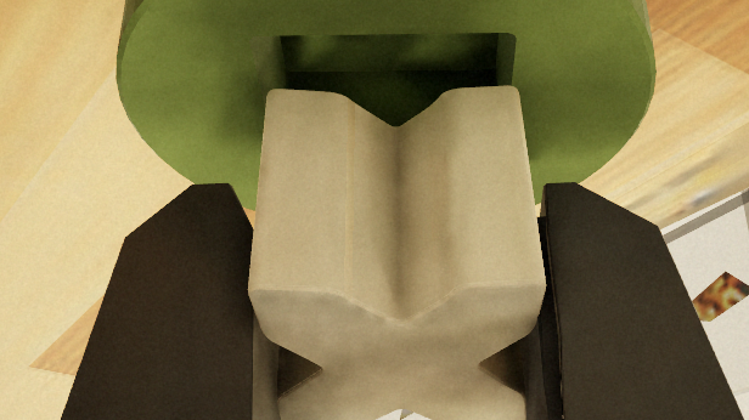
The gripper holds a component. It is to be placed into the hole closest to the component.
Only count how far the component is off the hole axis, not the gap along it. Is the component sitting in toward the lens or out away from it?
out
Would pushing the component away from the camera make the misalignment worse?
Yes
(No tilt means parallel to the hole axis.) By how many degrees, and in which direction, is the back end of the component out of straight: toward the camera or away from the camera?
12°, toward the camera
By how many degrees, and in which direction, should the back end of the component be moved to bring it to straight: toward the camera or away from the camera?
12°, away from the camera
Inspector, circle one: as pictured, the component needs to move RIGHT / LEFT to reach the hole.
Left
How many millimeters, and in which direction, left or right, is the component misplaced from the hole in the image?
1 mm, right
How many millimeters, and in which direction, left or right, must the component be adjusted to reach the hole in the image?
1 mm, left
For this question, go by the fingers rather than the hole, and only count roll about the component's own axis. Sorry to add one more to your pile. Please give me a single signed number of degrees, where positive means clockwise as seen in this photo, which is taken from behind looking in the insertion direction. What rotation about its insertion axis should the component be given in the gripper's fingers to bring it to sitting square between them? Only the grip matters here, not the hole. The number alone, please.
-2
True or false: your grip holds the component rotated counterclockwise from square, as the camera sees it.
False
